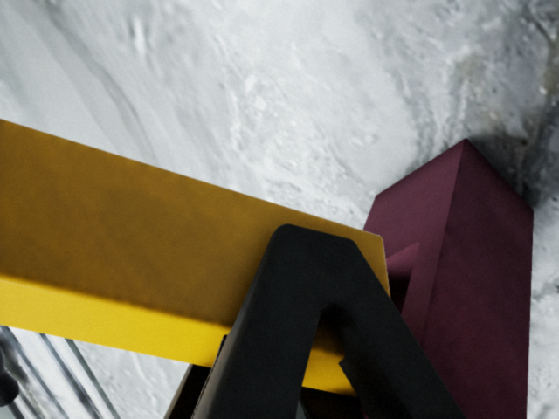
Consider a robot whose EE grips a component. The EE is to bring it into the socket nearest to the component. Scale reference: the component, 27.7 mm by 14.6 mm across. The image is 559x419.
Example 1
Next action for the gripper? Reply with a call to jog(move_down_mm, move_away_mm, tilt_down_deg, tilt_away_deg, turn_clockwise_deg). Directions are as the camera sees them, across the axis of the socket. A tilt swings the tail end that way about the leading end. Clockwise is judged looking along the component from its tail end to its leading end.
jog(-2.2, 20.3, -25, 8, 1)

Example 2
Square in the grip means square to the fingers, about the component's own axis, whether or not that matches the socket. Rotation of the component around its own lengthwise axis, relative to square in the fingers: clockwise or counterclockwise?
counterclockwise

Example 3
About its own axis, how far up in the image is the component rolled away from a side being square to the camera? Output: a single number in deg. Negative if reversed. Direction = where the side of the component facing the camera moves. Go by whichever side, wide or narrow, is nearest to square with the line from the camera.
35
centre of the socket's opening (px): (375, 303)
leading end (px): (371, 314)
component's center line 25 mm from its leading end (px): (248, 282)
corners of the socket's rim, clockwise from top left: (362, 271), (420, 240), (393, 344), (326, 371)
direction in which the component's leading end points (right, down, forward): [0.91, 0.28, 0.31]
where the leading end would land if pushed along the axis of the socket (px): (401, 342)
